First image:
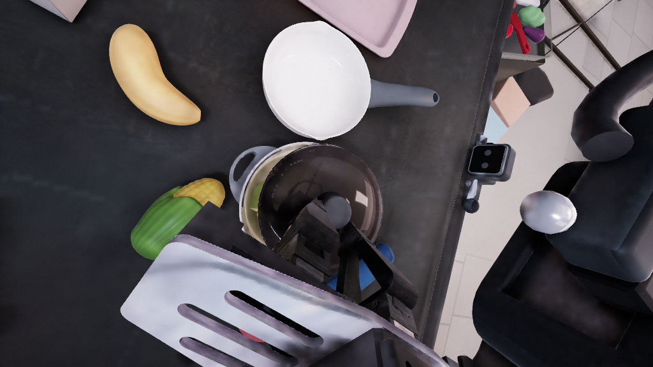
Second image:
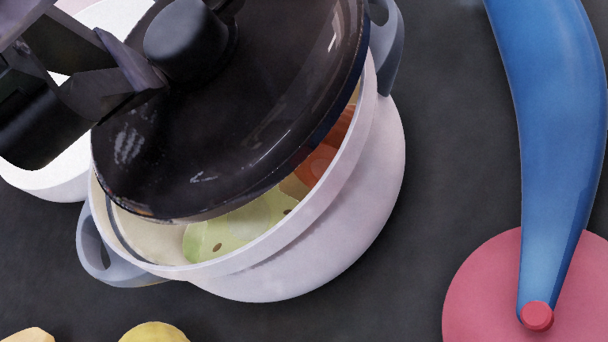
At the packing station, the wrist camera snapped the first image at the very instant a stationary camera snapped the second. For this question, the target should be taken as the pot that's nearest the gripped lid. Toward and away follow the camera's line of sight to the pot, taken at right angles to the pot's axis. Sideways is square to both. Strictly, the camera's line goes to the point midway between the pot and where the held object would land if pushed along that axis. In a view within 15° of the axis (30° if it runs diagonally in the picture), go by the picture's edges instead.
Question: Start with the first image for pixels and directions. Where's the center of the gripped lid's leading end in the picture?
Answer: (324, 208)

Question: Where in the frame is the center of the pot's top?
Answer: (309, 207)

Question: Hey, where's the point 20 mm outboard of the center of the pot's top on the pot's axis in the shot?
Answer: (315, 210)

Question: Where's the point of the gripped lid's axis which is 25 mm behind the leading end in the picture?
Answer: (334, 211)

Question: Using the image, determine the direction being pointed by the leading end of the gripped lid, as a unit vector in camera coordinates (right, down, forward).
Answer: [-0.35, 0.02, 0.94]

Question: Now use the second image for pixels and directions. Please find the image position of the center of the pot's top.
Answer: (214, 114)

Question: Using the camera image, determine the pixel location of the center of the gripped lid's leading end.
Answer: (225, 78)

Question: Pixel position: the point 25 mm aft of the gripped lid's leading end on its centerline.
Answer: (180, 35)

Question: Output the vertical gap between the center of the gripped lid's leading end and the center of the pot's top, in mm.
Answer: 3.6 mm

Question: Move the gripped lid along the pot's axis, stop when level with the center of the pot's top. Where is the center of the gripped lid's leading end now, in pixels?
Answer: (230, 84)

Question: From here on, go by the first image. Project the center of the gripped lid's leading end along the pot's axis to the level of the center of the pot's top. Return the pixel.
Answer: (322, 208)

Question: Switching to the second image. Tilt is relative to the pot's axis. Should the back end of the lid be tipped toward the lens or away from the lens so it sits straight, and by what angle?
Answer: Toward the lens, 2°

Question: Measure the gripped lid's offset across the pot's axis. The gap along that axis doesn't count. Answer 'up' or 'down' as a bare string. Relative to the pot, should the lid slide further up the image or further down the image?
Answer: down

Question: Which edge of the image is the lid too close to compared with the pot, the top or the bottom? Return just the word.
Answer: top
